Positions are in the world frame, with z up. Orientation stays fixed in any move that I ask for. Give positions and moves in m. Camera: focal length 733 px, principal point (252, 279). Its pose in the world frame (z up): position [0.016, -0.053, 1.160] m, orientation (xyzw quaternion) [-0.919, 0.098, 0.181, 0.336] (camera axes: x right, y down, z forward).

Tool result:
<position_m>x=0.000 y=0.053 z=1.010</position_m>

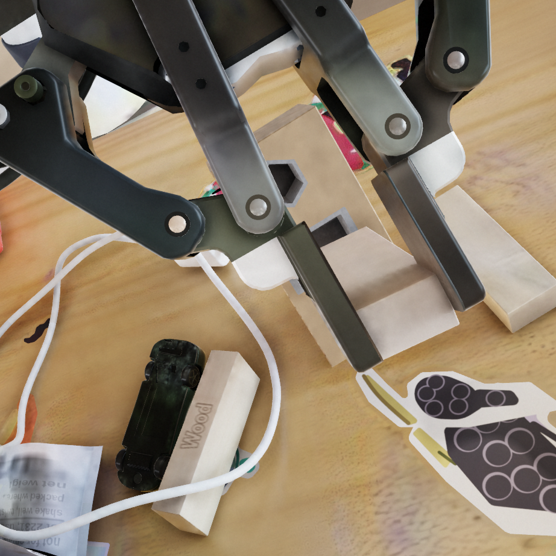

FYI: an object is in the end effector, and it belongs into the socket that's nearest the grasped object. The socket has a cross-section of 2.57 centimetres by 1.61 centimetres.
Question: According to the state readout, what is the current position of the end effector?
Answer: x=0.000 y=0.053 z=1.010
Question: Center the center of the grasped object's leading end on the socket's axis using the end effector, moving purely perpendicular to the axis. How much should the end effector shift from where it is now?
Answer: x=-0.004 y=0.000 z=0.002
